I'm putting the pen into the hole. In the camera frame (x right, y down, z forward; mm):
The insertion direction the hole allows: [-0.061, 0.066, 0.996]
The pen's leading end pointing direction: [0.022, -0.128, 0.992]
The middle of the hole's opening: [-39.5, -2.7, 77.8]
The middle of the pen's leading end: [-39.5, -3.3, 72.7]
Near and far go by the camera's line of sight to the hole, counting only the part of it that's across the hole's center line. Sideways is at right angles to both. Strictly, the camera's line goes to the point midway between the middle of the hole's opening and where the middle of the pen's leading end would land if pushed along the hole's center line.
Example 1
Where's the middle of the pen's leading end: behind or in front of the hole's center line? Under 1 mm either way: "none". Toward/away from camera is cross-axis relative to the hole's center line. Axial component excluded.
none

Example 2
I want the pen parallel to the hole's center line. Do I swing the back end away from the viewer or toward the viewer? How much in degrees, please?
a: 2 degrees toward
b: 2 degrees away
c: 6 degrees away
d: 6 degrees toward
a

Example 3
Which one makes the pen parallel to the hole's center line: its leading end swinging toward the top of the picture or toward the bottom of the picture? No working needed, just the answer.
Down
